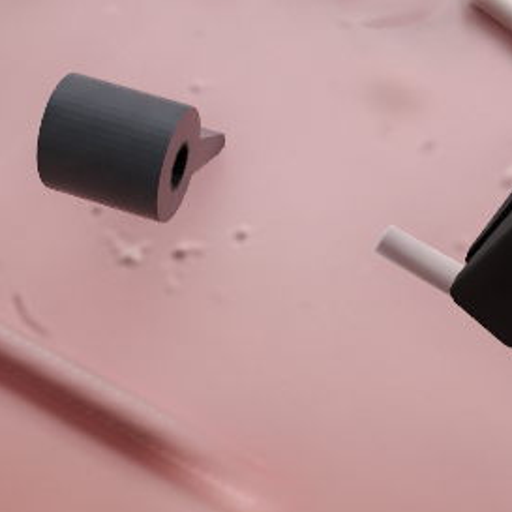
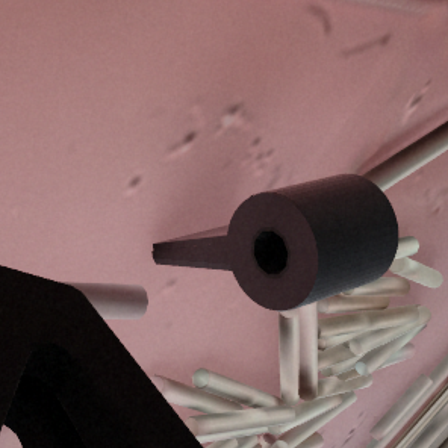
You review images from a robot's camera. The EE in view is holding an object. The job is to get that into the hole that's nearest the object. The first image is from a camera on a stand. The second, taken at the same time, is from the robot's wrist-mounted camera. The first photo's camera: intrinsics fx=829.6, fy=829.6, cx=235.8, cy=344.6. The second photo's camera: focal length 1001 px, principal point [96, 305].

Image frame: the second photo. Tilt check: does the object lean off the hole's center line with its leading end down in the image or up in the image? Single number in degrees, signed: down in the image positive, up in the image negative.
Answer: +14.0
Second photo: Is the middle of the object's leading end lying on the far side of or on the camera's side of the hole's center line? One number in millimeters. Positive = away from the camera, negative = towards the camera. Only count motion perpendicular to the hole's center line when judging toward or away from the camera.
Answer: -7.5
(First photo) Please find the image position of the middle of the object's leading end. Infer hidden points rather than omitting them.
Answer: [380, 238]
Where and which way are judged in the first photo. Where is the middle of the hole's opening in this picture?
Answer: [179, 166]
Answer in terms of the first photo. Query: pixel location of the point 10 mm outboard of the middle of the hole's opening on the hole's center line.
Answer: [235, 182]
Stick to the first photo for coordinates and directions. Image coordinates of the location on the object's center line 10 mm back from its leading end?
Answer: [436, 269]
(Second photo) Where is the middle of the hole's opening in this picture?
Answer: [270, 252]
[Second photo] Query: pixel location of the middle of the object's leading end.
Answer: [139, 301]
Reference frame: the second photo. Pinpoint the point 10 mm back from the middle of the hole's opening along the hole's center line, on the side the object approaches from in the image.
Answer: [228, 264]
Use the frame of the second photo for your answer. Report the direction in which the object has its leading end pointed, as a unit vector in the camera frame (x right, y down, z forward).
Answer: [0.81, 0.02, 0.58]
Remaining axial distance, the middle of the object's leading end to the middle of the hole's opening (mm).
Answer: 36.0 mm
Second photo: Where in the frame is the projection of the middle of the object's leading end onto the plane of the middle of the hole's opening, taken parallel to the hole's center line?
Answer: [306, 252]
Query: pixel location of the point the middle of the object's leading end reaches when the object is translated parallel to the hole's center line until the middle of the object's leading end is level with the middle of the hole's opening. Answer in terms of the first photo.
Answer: [165, 173]
